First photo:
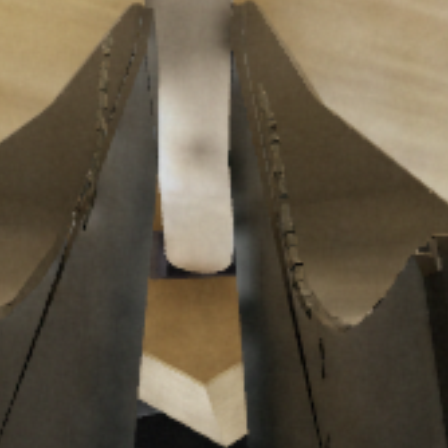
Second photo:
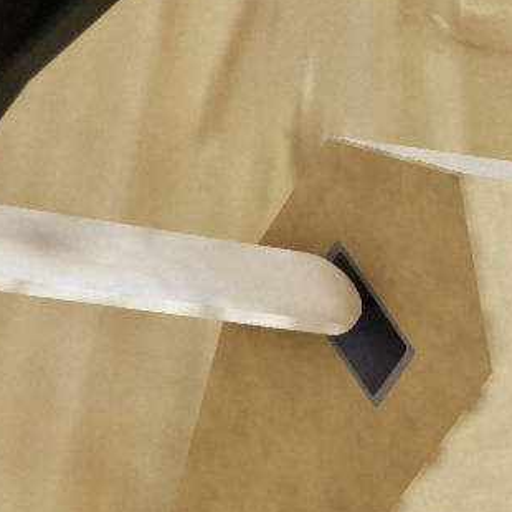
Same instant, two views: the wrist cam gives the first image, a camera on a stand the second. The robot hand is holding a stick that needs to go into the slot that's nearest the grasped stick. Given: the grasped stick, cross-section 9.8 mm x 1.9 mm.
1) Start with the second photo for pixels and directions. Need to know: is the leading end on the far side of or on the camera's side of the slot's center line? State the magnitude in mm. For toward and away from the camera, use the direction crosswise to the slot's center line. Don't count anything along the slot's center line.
Camera's side, 3 mm
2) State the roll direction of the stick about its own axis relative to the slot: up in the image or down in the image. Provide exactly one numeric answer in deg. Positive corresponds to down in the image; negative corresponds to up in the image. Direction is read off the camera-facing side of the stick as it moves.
6
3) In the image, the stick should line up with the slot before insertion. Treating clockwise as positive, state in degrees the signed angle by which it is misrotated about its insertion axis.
+6°
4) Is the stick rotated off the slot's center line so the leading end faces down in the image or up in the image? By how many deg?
Down, 3°
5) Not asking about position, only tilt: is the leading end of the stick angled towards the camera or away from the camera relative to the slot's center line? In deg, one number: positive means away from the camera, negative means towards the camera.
-5
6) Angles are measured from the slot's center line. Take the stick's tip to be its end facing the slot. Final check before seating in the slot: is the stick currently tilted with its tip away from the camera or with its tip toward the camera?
It is tilted with its tip 5° toward the camera.
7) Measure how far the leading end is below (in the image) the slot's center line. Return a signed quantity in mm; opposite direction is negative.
-3
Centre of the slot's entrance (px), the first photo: (204, 252)
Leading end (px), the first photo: (199, 267)
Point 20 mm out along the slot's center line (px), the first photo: (188, 195)
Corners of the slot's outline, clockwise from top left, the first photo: (157, 233), (252, 229), (253, 272), (156, 276)
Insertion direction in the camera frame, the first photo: [0.11, 0.58, 0.81]
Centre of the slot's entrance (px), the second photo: (356, 323)
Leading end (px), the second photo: (354, 298)
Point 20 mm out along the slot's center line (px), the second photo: (209, 312)
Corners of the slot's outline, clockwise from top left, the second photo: (340, 249), (408, 348), (373, 398), (306, 298)
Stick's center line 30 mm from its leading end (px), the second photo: (108, 263)
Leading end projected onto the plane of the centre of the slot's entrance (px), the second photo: (376, 300)
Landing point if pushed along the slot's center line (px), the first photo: (201, 275)
